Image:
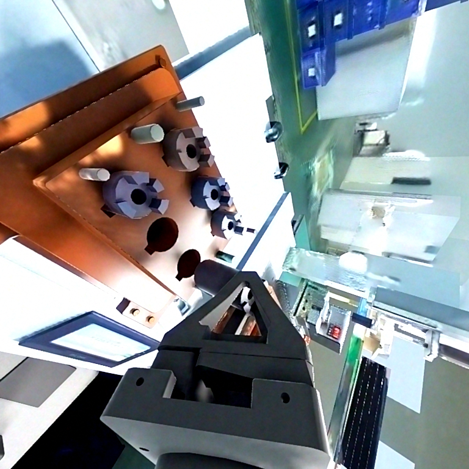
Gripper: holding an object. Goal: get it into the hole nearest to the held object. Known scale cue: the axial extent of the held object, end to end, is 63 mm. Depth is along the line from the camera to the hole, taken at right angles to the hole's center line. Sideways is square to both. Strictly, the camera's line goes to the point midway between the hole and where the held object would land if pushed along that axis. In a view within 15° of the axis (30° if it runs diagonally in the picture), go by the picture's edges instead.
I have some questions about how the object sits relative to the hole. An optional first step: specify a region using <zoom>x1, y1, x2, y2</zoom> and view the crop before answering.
<zoom>160, 210, 290, 340</zoom>
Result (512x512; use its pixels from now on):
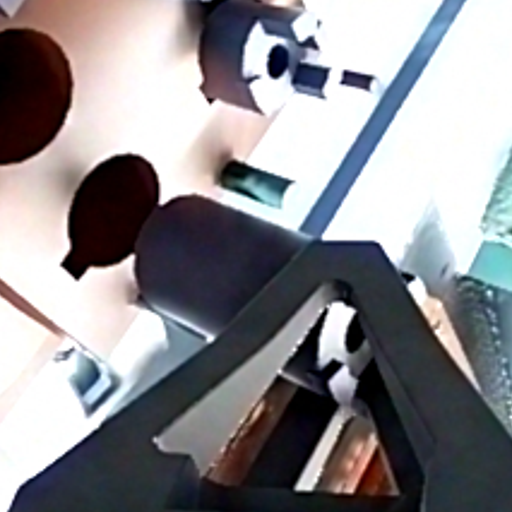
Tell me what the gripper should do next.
Move the object 7 mm toward the viewer. Then slide it straight in.
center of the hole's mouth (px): (112, 218)
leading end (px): (175, 248)
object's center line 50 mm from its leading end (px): (351, 325)
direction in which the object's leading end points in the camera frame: [-0.79, -0.20, 0.58]
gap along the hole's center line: 16 mm
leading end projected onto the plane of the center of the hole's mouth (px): (130, 227)
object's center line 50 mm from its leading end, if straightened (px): (350, 326)
